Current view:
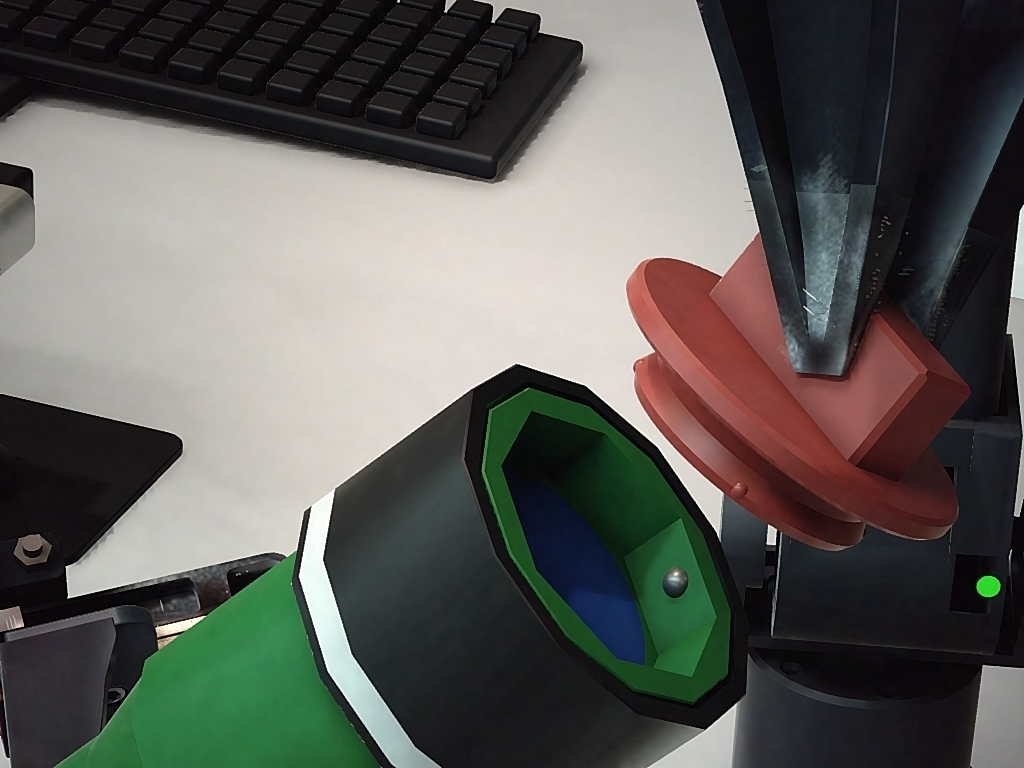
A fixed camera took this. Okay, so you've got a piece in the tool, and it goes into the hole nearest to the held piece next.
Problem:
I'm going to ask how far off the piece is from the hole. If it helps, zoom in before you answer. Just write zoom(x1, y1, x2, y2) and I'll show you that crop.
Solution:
zoom(420, 238, 950, 768)
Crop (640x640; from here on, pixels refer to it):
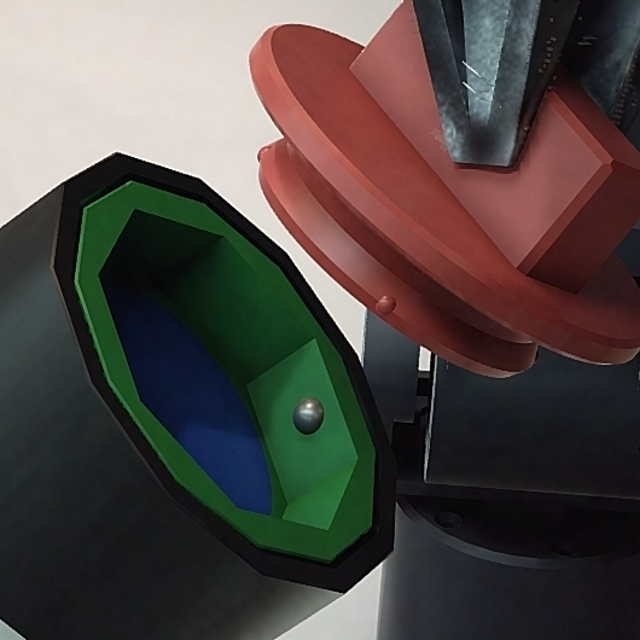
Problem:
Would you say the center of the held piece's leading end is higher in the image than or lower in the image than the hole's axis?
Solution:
Lower
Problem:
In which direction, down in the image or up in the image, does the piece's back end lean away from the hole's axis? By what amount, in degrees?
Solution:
Up, 15.6°
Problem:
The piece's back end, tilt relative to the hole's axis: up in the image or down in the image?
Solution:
Up
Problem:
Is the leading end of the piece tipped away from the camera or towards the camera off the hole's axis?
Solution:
Towards
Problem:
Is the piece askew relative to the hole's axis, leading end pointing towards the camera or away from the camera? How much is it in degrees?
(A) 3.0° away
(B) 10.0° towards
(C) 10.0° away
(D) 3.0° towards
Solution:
B
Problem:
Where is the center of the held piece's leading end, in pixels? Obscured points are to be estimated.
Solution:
(389, 266)
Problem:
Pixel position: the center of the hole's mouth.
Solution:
(230, 368)
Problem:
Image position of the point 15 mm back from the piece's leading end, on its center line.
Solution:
(466, 172)
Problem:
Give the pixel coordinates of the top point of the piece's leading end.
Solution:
(257, 154)
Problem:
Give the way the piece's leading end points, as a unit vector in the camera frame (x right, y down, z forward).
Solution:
[-0.59, 0.75, 0.29]
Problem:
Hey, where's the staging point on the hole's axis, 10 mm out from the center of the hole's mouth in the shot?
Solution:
(290, 327)
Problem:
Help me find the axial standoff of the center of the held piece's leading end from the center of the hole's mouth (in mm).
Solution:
25.6 mm
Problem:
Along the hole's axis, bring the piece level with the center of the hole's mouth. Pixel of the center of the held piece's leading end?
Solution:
(233, 373)
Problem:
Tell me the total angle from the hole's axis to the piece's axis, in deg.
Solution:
18.4°
